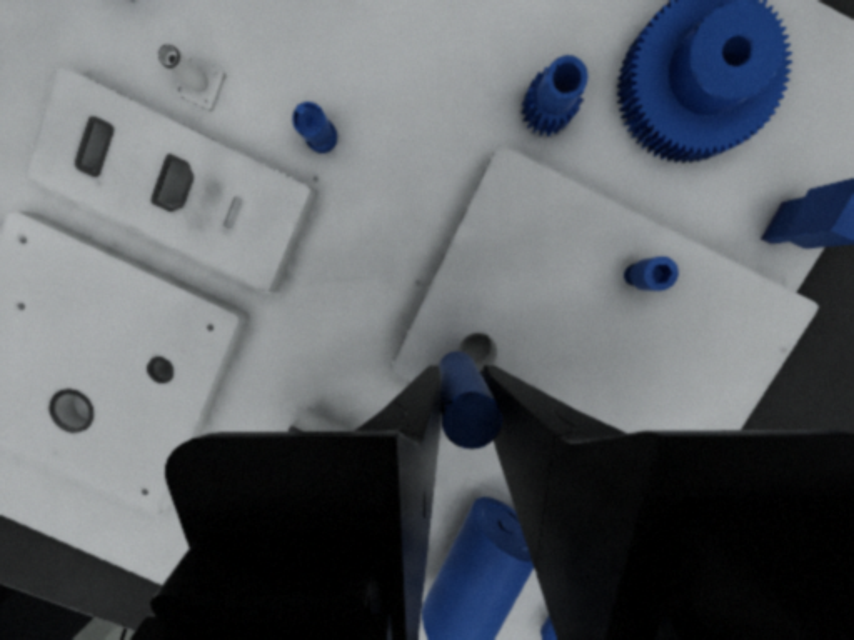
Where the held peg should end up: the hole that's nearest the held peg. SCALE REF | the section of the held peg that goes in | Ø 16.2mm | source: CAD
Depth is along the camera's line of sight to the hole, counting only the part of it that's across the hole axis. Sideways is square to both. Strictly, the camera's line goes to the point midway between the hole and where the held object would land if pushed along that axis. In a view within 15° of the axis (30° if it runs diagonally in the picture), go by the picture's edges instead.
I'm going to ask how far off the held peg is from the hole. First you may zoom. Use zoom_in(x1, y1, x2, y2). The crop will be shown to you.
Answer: zoom_in(360, 260, 530, 430)
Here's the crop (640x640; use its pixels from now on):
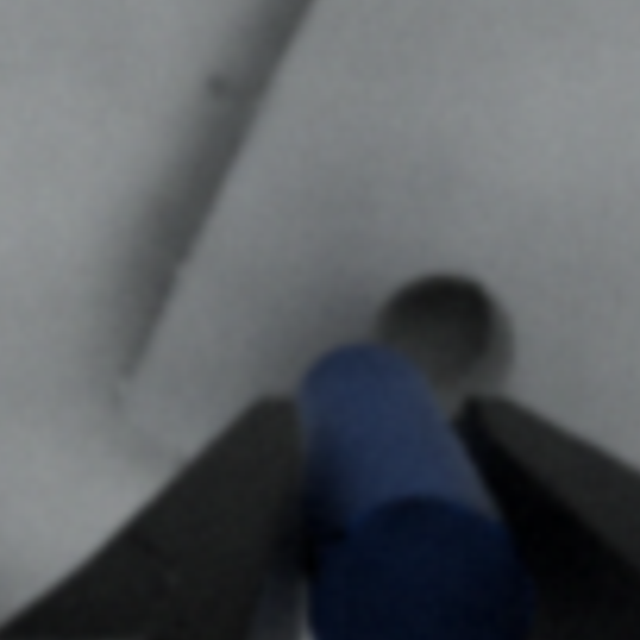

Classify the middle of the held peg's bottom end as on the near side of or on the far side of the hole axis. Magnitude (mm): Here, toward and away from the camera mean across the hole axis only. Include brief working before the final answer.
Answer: Leading end at [362, 409], hole at [442, 348]
Gap along the axis ≈ 1.9 mm
Pushed straight in, it lands at [361, 405]
Its miss has a component of 19.9 px to the far side
Scale that way ≈ 8.45 px/mm
Offset = 19.9 / 8.45 = 2.4 mm
Answer: Far side, 2.4 mm

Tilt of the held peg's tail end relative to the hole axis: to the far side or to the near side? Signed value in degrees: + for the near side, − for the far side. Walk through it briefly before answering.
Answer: If it were straight, the held peg would be seen about 16° from end-on
It's seen about 17° from end-on
Its tail end leans 17 - 16 = 1° to the far side, so its leading end points to the near side
Answer: -1

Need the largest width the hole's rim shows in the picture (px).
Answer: 147 px

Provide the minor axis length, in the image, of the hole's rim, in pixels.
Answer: 142 px

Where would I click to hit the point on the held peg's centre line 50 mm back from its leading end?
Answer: [429, 607]

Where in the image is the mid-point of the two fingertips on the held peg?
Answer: [364, 450]

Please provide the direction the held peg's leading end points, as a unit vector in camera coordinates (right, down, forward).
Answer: [0.00, -0.12, 0.99]

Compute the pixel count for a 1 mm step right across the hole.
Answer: 8.7

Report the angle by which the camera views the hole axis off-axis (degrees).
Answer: 15°

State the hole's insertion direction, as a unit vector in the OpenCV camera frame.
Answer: [0.02, -0.11, 0.99]

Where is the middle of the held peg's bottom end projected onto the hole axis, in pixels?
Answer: [444, 351]

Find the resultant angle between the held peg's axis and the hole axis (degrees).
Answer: 1°
